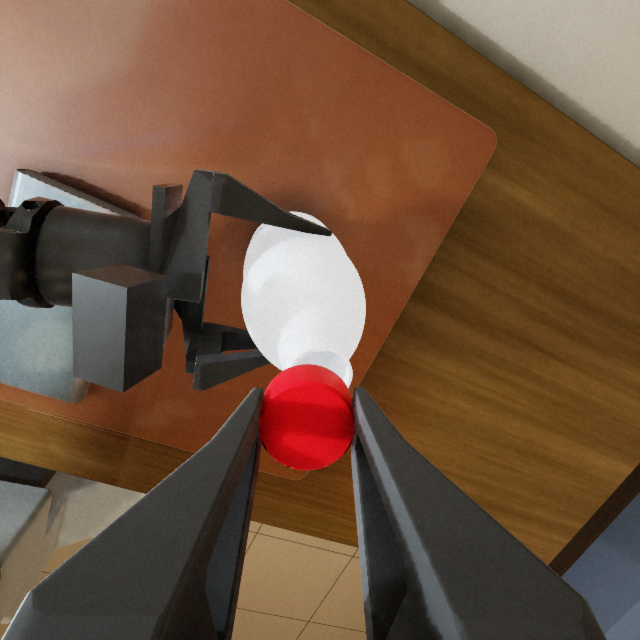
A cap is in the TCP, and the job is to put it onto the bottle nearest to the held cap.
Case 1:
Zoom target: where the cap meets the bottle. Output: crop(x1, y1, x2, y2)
crop(190, 260, 370, 440)
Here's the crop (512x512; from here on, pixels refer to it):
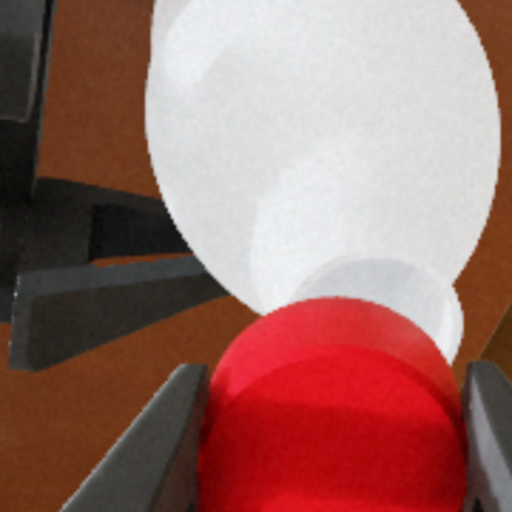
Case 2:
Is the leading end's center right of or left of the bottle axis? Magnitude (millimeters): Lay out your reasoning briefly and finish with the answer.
Leading end at (333, 414), bottle at (372, 331)
Gap along the axis ≈ 13.9 mm
Pushed straight on, it lands at (325, 356)
Its miss has a component of 51.4 px left
Scale that way ≈ 7.42 px/mm
Offset = 51.4 / 7.42 = 6.9 mm
So: left, 6.9 mm
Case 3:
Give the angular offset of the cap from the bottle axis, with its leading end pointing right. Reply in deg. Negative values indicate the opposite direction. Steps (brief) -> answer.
Leading end at (333, 414)
10 mm back along its center line: (333, 455)
If it were straight, that would be at (340, 464)
The difference has a component of 5.4 px left
At about 8.82 px/mm, that's 5.4 / 8.82 = 0.6 mm
Its rear end leans asin(0.6 / 10) = 3° that way, so its leading end points right
So: 3
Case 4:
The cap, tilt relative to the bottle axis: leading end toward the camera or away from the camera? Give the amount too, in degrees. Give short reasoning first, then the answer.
Leading end at (333, 414)
10 mm back along its center line: (333, 455)
If it were straight, that would be at (340, 464)
The difference has a component of 10.5 px toward the camera
At about 7.32 px/mm, that's 10.5 / 7.32 = 1.4 mm
Its rear end leans asin(1.4 / 10) = 8° that way, so its leading end points away from the camera
So: away, 8°
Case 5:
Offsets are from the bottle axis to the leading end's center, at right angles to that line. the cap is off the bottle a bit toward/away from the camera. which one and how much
away, 2.3 mm
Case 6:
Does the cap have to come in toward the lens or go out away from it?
in
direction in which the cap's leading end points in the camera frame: [-0.03, -0.23, 0.97]
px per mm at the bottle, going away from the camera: 6.5
